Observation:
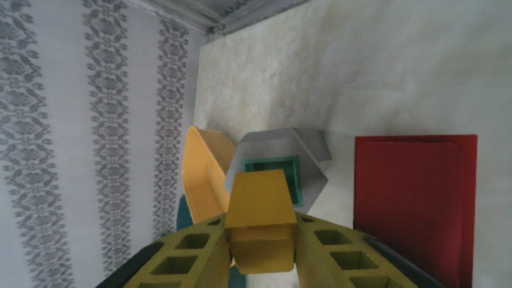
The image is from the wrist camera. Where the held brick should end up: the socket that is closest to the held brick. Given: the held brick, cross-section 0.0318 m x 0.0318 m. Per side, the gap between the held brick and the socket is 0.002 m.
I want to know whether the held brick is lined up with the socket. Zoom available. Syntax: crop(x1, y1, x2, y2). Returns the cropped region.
crop(180, 118, 350, 288)
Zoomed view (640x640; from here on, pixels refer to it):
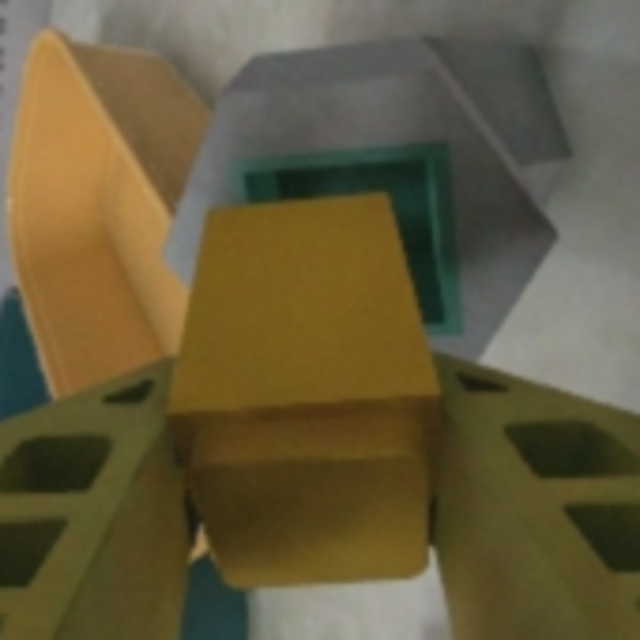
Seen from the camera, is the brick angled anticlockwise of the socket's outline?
No
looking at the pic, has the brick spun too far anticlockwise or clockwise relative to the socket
clockwise
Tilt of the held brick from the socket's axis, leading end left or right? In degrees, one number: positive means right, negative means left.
-9
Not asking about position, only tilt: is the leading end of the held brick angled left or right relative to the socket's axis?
left
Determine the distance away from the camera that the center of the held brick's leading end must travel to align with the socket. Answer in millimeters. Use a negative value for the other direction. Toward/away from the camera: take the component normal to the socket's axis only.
-1.1
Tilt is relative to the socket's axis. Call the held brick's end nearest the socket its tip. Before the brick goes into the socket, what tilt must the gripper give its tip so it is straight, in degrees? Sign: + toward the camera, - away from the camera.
-8°
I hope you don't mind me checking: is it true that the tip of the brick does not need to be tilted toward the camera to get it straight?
Yes
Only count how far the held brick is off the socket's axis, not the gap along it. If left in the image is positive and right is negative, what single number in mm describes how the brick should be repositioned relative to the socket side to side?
-7.1 mm
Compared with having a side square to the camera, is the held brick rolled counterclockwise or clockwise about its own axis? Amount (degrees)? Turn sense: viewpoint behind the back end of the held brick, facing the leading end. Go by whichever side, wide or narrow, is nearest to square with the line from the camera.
counterclockwise, 4°
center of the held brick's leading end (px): (305,269)
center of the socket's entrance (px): (346,249)
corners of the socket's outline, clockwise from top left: (243,172), (432,157), (446,323), (272,328)
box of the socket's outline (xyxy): [243, 157, 446, 328]
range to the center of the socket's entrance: 11.6 cm
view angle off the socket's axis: 32°
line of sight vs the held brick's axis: 43°
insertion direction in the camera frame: [0.15, -0.30, 0.94]
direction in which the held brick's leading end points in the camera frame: [0.00, -0.45, 0.89]
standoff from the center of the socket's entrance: 7.3 mm
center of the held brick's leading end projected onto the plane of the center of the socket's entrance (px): (309,247)
